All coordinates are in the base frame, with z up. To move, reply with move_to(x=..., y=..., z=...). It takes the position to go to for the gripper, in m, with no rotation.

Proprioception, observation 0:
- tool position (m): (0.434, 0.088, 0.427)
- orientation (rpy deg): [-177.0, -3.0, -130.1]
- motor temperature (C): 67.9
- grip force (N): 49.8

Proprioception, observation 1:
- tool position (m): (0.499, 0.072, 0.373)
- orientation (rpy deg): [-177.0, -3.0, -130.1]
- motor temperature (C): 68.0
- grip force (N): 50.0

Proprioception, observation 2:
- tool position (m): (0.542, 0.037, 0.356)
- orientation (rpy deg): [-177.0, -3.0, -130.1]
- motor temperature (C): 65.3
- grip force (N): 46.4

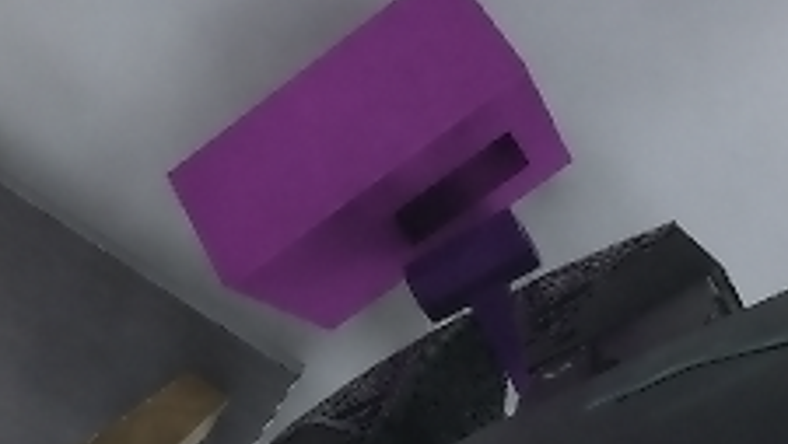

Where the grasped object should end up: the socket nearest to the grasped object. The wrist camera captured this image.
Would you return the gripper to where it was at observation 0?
move_to(x=0.434, y=0.088, z=0.427)
